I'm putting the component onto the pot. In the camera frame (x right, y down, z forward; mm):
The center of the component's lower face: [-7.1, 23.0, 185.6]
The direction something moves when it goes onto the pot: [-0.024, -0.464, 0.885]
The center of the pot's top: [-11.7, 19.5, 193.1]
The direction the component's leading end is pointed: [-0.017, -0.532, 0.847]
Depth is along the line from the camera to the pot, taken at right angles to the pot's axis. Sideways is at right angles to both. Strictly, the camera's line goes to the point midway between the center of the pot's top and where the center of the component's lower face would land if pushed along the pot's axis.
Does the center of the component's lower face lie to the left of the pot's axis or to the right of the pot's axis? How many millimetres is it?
Right, 4.4 mm
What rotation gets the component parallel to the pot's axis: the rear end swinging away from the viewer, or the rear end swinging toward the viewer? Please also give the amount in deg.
Toward, 4°
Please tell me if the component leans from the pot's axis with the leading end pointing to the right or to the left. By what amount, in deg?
0°
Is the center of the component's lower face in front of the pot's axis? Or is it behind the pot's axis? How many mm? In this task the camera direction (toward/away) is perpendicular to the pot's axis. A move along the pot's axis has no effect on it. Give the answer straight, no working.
In front, 0.5 mm
